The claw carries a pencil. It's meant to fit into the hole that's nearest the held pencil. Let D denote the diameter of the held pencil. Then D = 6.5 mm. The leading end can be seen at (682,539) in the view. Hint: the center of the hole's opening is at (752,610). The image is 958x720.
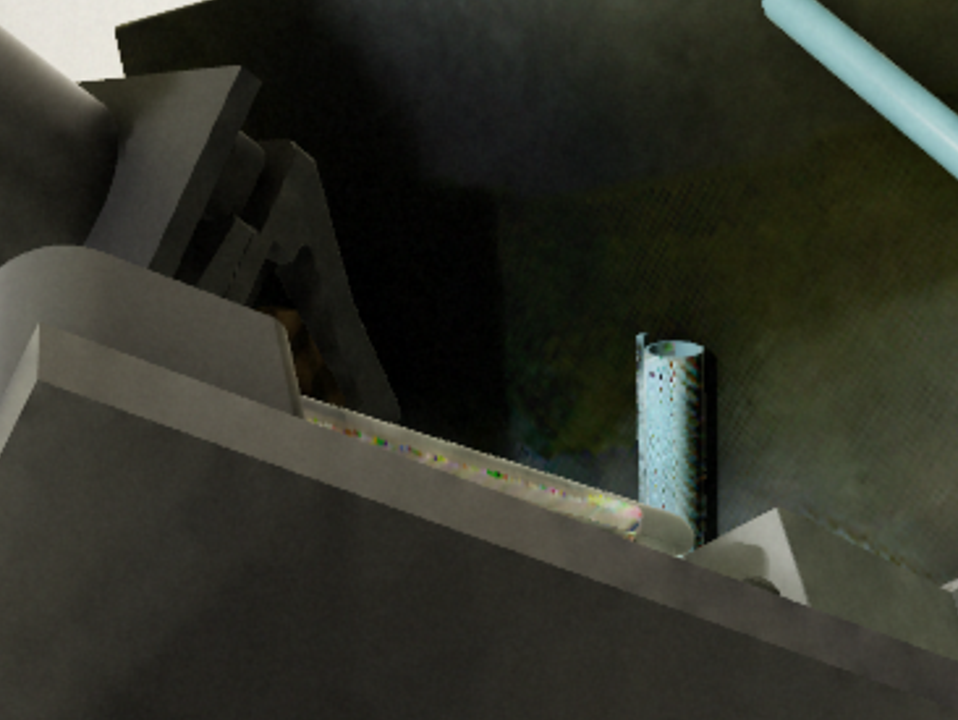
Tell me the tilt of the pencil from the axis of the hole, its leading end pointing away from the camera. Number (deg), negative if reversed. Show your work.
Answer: Leading end at (682,539)
50 mm back along its center line: (428,462)
If it were straight, that would be at (456,438)
The difference has a component of 18.0 px further from the camera
At about 5.52 px/mm, that's 18.0 / 5.52 = 3.3 mm
Its rear end leans asin(3.3 / 50) = 4° that way, so its leading end points nearer to the camera
So: -4
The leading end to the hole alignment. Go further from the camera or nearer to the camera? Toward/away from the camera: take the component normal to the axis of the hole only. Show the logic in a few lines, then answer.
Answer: Leading end at (682,539), hole at (752,610)
Gap along the axis ≈ 18.9 mm
Pushed straight in, it lands at (753,572)
Its miss has a component of 13.1 px further from the camera
Scale that way ≈ 5.69 px/mm
Offset = 13.1 / 5.69 = 2.3 mm
So: nearer
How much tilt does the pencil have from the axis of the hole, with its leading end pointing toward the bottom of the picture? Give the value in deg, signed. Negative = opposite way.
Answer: -5
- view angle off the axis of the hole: 35°
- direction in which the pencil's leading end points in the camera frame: [0.77, 0.29, 0.57]
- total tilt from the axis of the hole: 6°
